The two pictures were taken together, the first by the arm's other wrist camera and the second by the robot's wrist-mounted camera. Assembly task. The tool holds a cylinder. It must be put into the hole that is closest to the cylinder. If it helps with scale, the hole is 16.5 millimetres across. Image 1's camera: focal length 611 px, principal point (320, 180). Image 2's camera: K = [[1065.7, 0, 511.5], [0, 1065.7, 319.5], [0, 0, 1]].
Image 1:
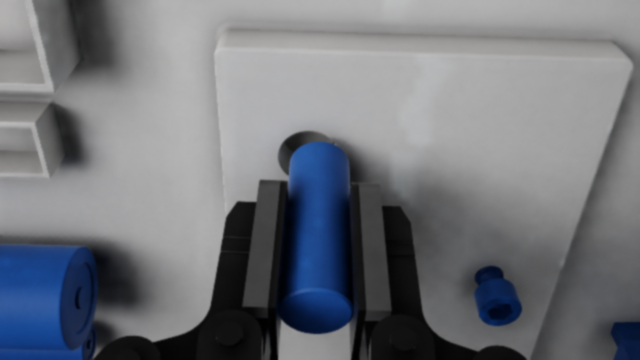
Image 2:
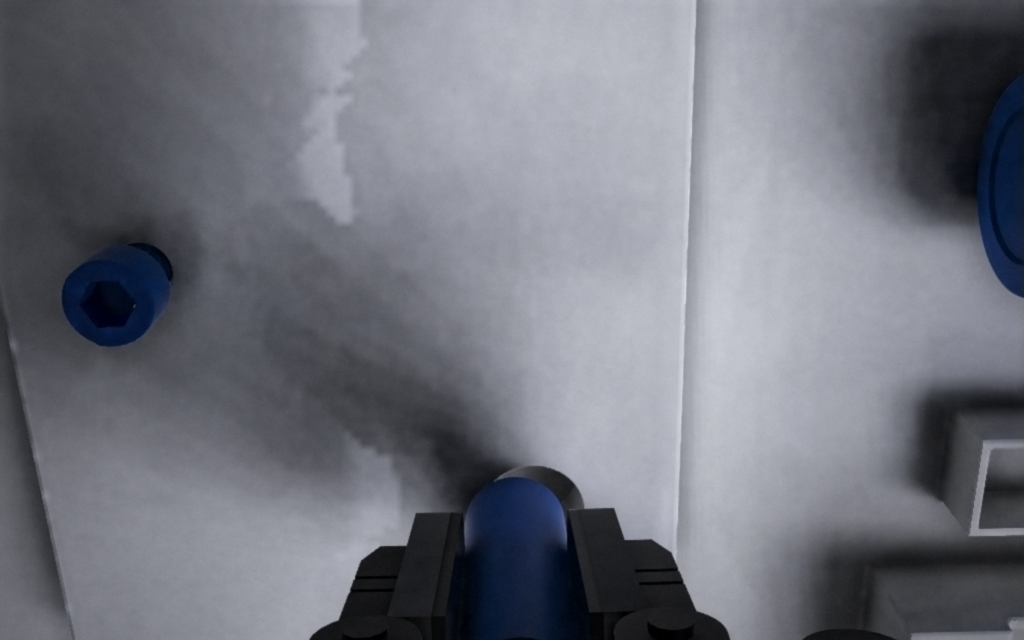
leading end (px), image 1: (319, 163)
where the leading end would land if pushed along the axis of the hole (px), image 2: (514, 512)
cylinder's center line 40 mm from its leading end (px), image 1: (316, 279)
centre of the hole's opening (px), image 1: (308, 157)
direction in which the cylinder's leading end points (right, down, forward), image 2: [-0.01, -0.25, 0.97]
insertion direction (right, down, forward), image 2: [0.00, -0.36, 0.93]
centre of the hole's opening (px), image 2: (532, 511)
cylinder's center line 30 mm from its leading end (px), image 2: (517, 617)

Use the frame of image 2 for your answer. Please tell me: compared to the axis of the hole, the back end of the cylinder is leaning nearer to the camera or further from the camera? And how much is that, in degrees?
nearer, 6.8°

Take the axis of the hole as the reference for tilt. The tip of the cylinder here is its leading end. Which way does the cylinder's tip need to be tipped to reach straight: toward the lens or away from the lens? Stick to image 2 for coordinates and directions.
Toward the lens, by 6.8°.

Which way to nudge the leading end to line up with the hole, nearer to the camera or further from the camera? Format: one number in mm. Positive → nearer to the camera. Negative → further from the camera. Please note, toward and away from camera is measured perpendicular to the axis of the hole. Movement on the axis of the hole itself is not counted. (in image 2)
0.1
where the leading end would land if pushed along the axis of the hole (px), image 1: (319, 157)

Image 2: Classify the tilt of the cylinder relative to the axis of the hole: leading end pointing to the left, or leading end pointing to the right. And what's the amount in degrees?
left, 0.6°
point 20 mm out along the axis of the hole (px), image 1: (307, 201)
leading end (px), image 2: (515, 521)
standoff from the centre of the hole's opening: 3.0 mm
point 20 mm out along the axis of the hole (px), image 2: (535, 582)

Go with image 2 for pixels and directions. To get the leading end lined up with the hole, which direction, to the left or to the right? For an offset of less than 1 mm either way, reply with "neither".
right
